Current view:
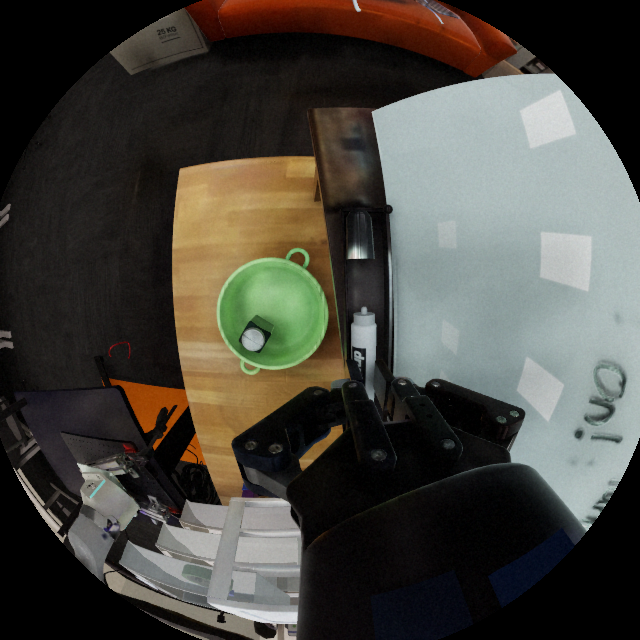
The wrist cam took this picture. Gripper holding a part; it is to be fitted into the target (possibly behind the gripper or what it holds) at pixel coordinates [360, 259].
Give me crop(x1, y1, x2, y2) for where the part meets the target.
crop(290, 250, 470, 430)
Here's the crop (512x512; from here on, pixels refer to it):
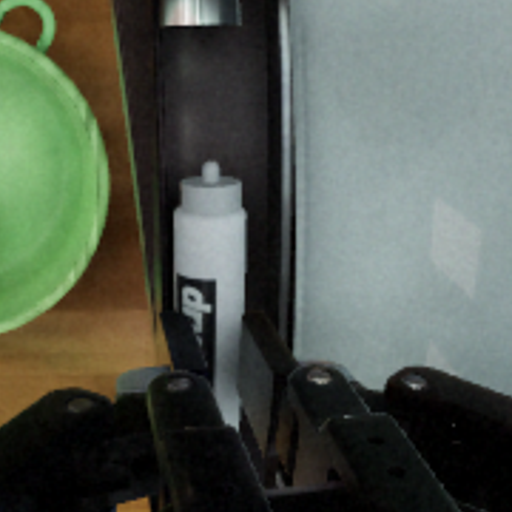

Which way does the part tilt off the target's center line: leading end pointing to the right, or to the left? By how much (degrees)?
0°

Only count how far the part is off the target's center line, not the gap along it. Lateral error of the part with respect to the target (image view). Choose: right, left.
Right

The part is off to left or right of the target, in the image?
Right

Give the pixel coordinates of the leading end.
(210, 160)

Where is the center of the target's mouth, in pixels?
(200, 25)

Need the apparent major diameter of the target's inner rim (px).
67

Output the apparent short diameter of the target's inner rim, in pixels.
3

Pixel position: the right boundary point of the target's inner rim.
(234, 25)

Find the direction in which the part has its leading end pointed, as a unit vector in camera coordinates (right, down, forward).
[-0.05, -0.98, -0.21]

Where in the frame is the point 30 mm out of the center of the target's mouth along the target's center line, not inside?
(204, 152)

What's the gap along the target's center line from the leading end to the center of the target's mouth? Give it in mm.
32.0 mm

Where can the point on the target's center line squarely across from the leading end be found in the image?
(204, 160)

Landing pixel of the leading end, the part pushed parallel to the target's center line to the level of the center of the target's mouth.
(207, 25)

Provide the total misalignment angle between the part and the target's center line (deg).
1
